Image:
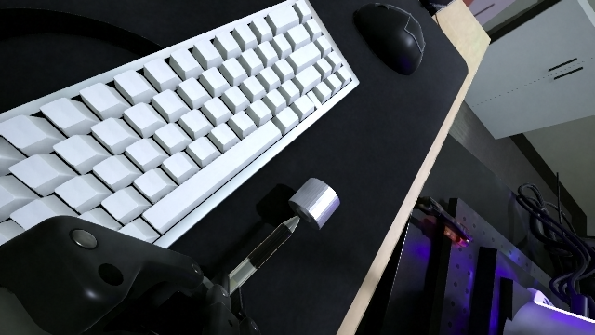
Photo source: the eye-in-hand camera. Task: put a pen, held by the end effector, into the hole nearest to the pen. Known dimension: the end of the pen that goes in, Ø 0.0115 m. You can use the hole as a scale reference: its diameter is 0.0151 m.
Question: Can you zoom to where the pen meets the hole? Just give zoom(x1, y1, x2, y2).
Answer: zoom(250, 180, 350, 280)
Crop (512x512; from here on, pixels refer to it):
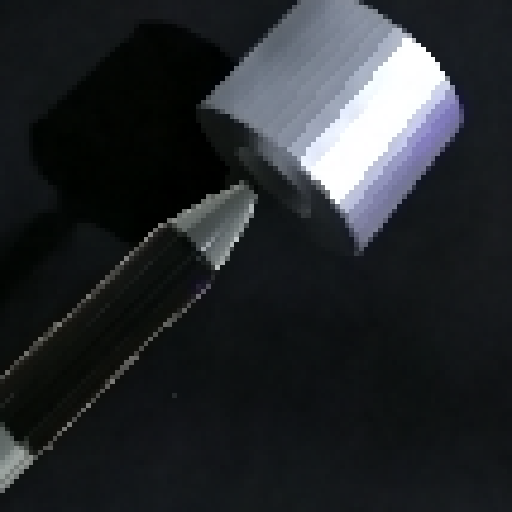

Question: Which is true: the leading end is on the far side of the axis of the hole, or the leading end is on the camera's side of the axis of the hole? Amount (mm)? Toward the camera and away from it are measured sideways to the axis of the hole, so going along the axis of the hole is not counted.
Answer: Hard to tell from this view: somewhere between 2.0 mm to the camera's side and 12.0 mm to the far side. A closer look or another angle would help.

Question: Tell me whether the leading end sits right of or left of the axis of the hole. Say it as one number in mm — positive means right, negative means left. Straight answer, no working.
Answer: -1.8

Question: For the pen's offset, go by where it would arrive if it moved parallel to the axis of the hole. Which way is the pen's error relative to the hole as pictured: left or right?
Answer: Left

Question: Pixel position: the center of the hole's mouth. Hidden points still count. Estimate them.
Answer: (273, 181)

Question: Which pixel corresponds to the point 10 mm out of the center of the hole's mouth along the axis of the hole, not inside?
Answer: (230, 230)

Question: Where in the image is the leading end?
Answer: (256, 183)

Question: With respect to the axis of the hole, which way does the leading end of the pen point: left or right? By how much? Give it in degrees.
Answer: Right, 4°

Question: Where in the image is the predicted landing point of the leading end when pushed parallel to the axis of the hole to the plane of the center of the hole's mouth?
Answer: (265, 173)

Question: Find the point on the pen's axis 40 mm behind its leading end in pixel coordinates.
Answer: (53, 383)

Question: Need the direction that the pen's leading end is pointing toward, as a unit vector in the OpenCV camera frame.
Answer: [0.71, -0.61, 0.35]
